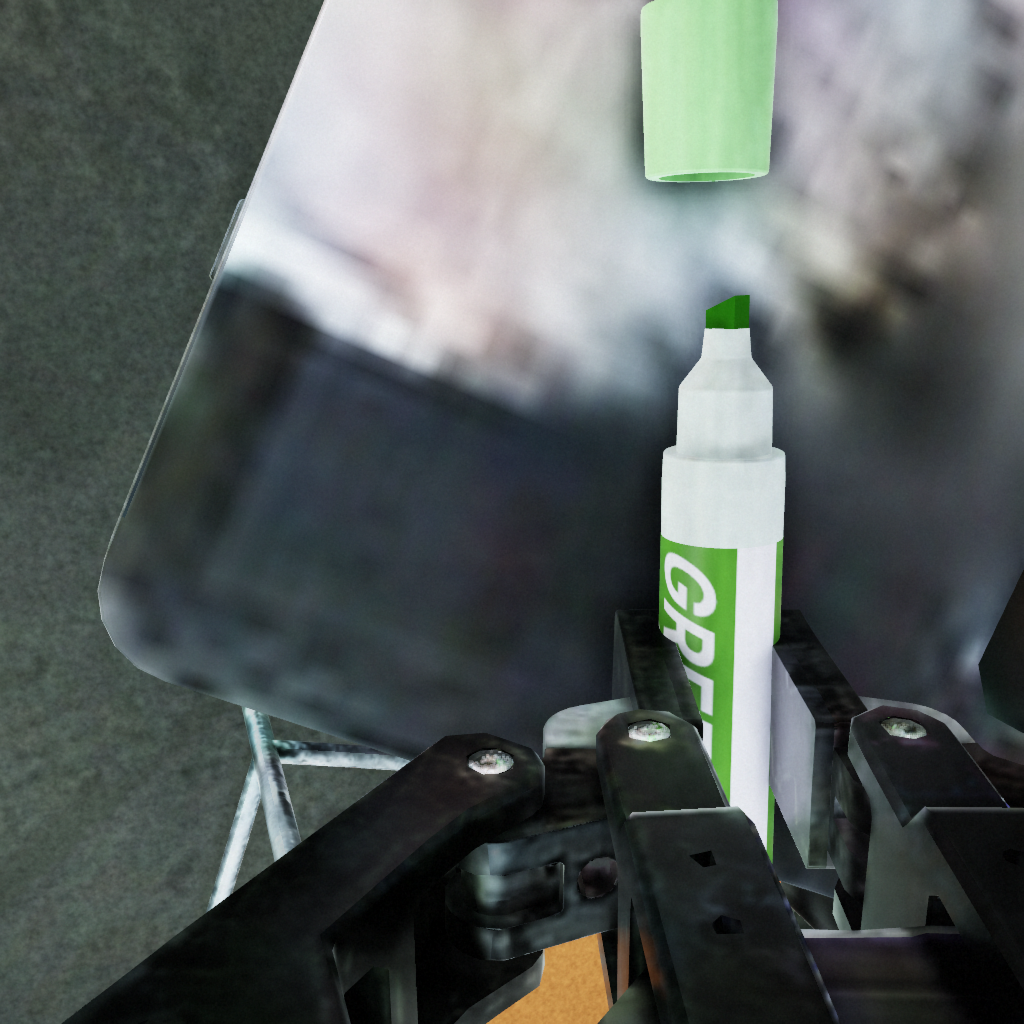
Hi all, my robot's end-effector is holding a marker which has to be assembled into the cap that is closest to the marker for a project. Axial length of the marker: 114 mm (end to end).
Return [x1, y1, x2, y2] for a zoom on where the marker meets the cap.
[400, 150, 940, 690]
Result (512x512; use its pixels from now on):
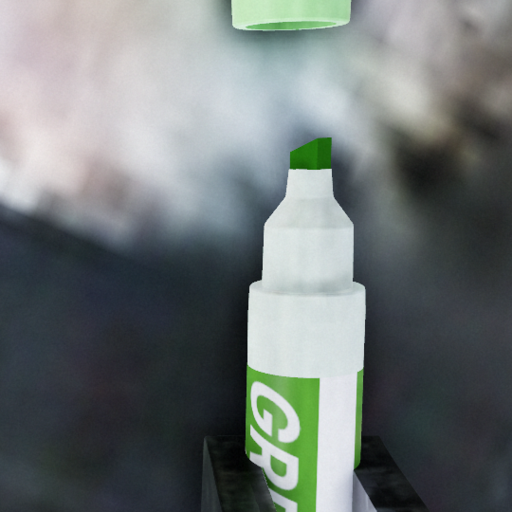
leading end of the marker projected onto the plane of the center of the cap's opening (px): (316, 18)
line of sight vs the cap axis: 85.2°
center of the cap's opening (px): (290, 25)
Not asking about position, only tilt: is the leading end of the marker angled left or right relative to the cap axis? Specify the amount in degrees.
0.6° right
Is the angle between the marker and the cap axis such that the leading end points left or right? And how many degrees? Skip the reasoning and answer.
0.6° right
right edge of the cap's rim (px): (336, 23)
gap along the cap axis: 16.3 mm
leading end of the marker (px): (314, 137)
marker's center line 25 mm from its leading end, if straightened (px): (311, 309)
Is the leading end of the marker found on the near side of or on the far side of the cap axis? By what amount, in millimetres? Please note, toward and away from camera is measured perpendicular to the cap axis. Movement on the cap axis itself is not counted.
8.9 mm to the near side
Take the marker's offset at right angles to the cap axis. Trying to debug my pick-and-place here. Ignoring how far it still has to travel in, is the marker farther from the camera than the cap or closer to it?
Closer
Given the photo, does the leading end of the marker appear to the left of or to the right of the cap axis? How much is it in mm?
3.7 mm right
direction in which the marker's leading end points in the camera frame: [-0.02, -0.98, -0.22]
